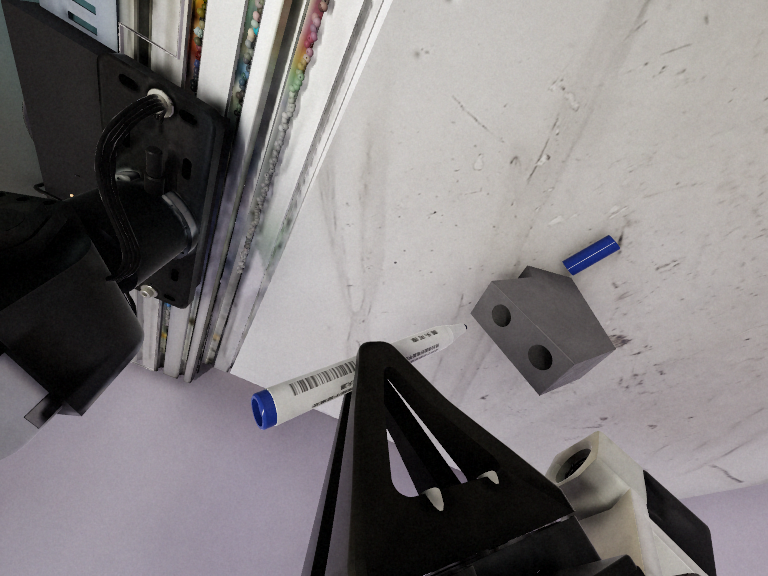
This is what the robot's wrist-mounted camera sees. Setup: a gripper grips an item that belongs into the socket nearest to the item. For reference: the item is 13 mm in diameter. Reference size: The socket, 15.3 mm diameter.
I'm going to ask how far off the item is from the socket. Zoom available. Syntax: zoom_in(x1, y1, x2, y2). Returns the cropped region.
zoom_in(380, 230, 540, 390)
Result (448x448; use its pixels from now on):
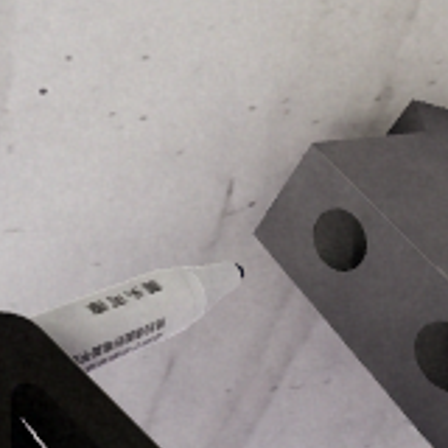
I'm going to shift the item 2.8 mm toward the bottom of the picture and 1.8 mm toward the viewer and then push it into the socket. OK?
Not yet. That move goes the wrong way. Swing the item's back end 7° toward the top of the picture and 11° away from the viewer, pivoting on its leading end. Move the item 2.8 mm toward the top of the picture and 1.8 mm toward the viewer. Then push it straight in.
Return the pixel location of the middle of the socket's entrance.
(338, 239)
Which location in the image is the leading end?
(242, 270)
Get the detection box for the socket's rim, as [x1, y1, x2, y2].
[313, 208, 366, 271]
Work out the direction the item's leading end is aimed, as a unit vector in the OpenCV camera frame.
[0.74, -0.14, 0.66]
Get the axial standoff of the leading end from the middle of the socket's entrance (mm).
31.3
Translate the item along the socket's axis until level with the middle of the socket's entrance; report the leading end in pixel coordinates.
(335, 252)
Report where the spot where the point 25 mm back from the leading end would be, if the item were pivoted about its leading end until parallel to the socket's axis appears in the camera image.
(155, 286)
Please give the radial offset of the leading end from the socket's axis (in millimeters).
3.3
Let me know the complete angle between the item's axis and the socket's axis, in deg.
13
